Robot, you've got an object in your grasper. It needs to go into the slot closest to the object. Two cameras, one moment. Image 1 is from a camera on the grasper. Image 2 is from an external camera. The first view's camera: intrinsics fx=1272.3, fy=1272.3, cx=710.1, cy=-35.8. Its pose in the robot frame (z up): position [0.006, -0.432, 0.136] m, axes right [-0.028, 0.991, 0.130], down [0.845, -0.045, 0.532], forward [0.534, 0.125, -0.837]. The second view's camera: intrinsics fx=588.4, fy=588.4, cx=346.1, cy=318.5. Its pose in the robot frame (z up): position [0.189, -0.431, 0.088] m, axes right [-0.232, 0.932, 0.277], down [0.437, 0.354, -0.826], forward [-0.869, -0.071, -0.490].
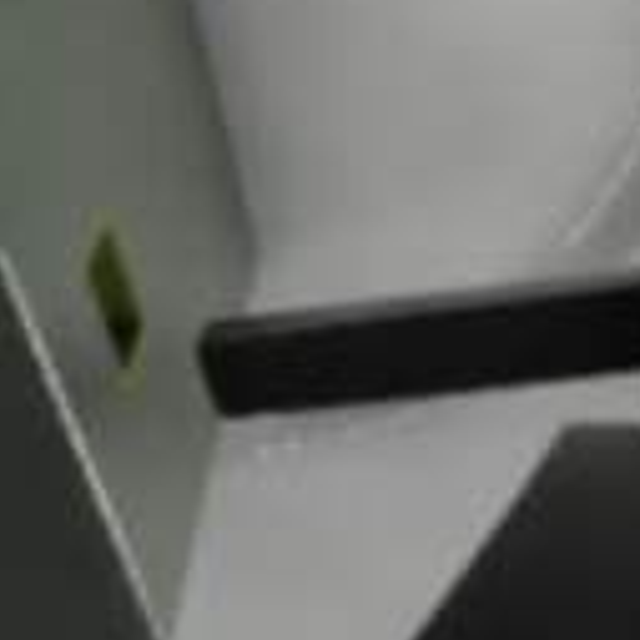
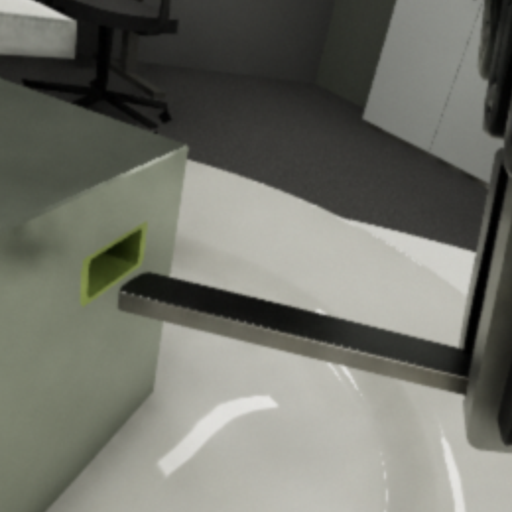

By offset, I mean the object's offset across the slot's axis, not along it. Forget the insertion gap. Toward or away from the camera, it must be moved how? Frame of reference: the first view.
Toward the camera
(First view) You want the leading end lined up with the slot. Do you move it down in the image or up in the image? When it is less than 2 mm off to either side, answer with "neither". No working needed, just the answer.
Up
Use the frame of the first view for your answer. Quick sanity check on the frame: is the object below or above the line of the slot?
Below
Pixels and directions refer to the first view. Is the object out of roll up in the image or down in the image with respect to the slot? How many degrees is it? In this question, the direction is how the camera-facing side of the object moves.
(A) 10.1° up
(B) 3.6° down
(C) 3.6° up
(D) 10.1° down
A
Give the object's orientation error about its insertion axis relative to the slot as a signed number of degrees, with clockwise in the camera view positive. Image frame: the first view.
10.1°
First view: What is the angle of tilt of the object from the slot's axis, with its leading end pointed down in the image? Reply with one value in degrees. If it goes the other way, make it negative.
1.7
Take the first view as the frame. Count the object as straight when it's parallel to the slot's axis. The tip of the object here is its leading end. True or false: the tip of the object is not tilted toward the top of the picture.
True
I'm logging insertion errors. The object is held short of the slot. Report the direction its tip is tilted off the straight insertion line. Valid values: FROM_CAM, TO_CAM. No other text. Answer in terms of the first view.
FROM_CAM
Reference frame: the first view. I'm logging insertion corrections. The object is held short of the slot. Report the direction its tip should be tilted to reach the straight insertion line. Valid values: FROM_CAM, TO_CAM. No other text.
TO_CAM
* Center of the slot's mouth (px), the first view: [116, 299]
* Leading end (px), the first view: [209, 372]
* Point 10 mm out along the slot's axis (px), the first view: [216, 290]
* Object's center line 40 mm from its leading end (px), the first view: [582, 325]
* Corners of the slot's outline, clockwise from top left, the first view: [106, 218], [142, 323], [125, 378], [86, 272]
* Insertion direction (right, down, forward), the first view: [-0.99, 0.06, -0.11]
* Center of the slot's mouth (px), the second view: [115, 262]
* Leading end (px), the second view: [129, 289]
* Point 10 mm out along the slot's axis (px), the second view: [170, 282]
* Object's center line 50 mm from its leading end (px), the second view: [448, 368]
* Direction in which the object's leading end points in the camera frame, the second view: [-0.97, -0.24, -0.01]
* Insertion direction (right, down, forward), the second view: [-0.94, -0.35, 0.05]
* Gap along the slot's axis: 8 mm
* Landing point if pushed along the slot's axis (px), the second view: [82, 271]
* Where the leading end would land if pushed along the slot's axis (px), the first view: [132, 379]
